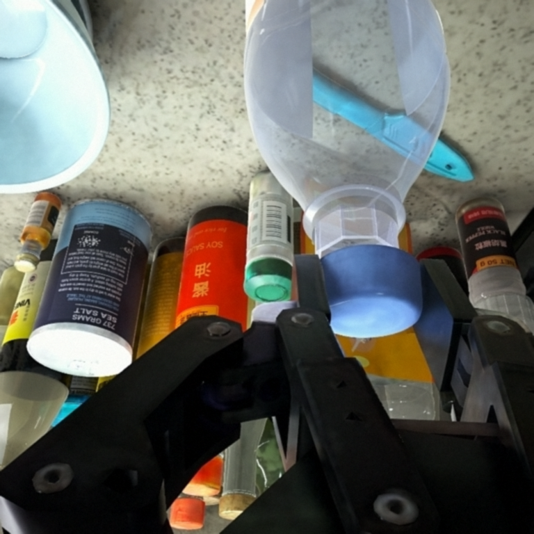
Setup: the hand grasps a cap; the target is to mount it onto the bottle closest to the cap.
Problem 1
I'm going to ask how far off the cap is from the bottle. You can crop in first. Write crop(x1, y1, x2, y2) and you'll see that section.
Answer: crop(290, 210, 450, 370)
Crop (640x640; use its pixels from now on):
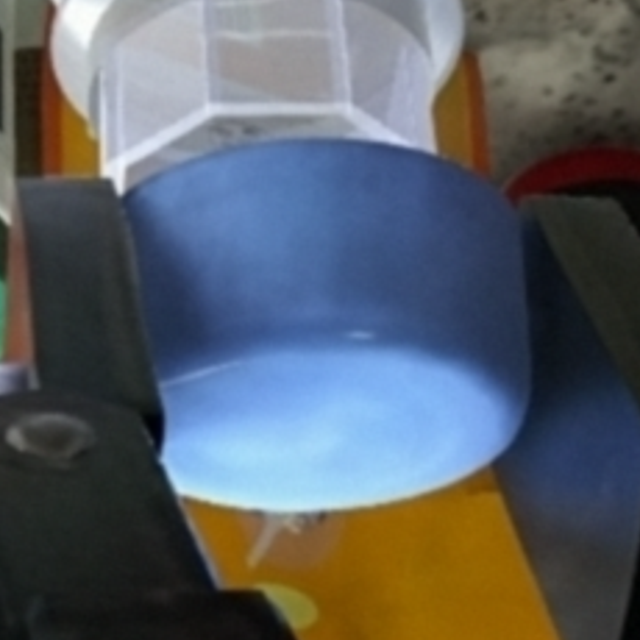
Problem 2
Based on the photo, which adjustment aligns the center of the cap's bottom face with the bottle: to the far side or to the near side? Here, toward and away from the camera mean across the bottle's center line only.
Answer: far side
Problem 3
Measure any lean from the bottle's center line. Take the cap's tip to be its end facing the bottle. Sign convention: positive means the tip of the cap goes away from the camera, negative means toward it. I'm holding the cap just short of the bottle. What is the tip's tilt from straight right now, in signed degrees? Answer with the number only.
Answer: -5
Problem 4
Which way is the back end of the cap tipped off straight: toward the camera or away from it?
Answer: The back end is tipped away from the camera.
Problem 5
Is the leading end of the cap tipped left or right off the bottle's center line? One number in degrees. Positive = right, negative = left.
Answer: 1
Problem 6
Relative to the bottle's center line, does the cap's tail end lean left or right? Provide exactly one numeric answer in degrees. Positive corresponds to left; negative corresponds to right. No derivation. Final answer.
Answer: 1
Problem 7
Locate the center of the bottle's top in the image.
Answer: (265, 203)
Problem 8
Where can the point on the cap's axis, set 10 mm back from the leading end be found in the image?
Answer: (308, 368)
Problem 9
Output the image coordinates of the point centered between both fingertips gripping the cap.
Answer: (299, 300)
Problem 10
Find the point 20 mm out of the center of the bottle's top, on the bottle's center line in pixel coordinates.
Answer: (282, 427)
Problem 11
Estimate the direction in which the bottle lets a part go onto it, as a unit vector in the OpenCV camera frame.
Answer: [0.03, -0.81, 0.58]
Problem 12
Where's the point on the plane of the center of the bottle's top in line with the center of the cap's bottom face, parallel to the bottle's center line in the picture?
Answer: (295, 186)
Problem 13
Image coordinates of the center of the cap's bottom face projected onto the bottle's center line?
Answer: (270, 265)
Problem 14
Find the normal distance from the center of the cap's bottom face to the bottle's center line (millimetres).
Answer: 3.1
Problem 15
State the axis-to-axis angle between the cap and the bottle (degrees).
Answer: 6
